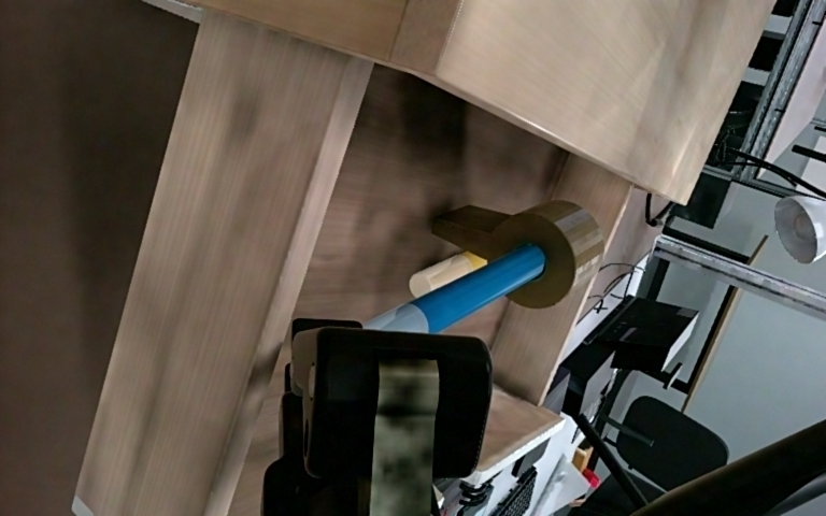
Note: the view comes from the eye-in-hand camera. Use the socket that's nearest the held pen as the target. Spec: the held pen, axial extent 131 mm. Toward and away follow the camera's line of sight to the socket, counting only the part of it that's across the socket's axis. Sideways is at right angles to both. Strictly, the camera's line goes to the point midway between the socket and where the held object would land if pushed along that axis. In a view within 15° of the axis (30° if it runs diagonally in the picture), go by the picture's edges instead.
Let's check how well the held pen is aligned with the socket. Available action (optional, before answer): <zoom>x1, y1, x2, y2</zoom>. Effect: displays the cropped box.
<zoom>470, 210, 590, 330</zoom>
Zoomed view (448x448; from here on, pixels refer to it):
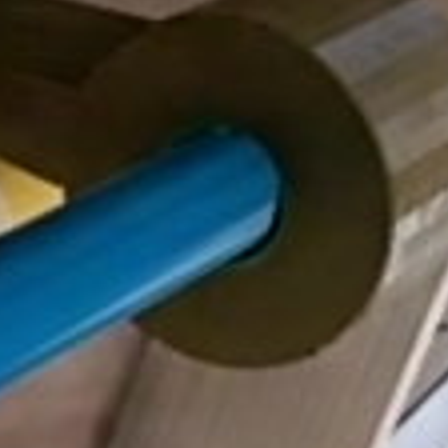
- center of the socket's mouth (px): (218, 195)
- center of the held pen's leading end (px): (235, 182)
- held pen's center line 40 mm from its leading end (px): (66, 272)
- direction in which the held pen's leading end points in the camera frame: [0.61, -0.25, 0.75]
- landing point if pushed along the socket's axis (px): (245, 177)
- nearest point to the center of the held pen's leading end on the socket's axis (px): (208, 201)
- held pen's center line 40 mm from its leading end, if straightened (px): (73, 273)

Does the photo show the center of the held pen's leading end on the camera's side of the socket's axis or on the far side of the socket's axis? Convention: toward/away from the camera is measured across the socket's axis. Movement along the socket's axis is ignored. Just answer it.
camera's side

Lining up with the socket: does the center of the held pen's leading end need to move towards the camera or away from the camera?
away

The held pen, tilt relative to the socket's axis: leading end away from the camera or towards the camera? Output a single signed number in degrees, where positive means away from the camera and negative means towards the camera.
-1
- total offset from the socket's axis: 4.7 mm
